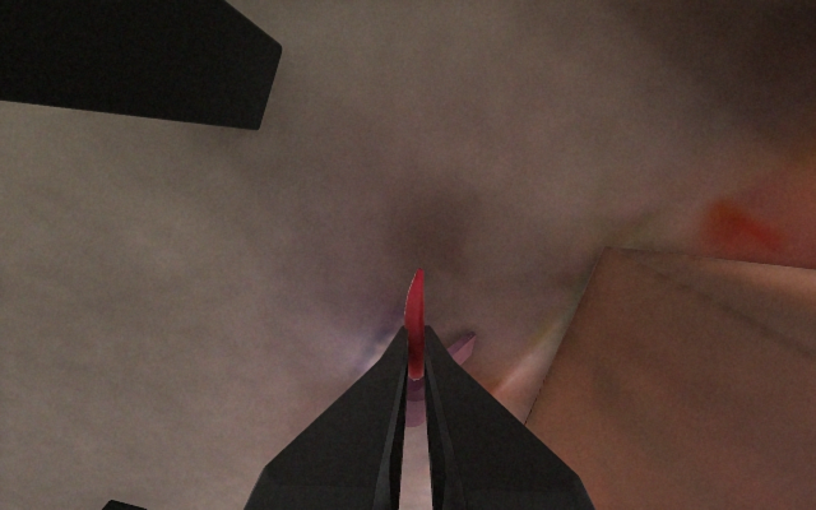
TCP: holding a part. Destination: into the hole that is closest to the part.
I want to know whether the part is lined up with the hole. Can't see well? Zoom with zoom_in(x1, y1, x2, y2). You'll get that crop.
zoom_in(350, 300, 490, 440)
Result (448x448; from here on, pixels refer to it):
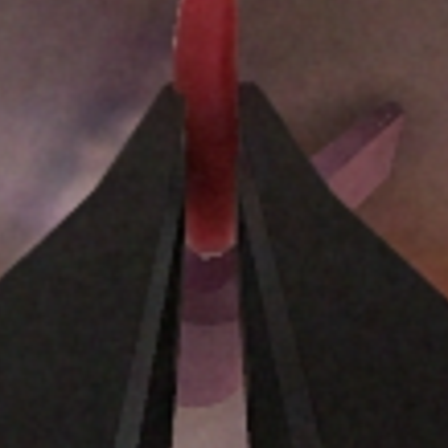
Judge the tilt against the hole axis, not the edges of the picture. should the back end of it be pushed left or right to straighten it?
right
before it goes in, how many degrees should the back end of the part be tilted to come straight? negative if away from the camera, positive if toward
-4°
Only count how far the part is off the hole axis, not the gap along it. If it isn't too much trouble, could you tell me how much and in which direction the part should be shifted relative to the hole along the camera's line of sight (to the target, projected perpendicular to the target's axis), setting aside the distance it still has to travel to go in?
5.0 mm away from the camera
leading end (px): (209, 246)
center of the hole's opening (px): (201, 263)
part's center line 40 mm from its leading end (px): (209, 37)
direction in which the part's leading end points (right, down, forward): [0.01, 0.90, 0.44]
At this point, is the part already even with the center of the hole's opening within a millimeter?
no
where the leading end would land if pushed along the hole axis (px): (202, 291)
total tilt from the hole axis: 7 degrees
